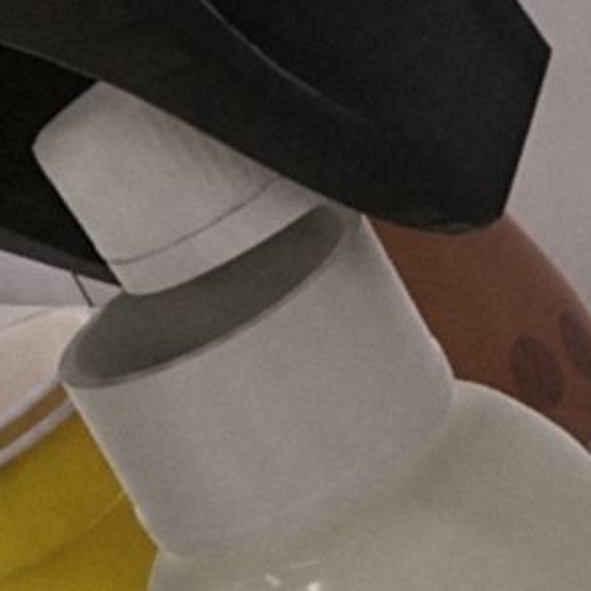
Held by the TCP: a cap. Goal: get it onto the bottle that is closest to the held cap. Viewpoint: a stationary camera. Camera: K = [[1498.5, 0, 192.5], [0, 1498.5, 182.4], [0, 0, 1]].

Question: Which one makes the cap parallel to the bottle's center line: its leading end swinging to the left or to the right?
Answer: Left
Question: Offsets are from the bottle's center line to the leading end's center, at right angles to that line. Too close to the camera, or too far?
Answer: Too far.
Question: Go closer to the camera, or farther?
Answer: Closer.
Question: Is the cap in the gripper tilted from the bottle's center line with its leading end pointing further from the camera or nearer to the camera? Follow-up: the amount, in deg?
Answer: 4° nearer
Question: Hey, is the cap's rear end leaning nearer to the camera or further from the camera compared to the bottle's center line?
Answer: Further
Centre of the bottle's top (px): (207, 287)
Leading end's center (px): (283, 177)
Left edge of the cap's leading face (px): (125, 286)
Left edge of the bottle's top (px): (56, 371)
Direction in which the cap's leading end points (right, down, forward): [0.57, 0.81, 0.16]
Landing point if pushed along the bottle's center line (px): (302, 211)
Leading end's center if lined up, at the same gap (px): (187, 252)
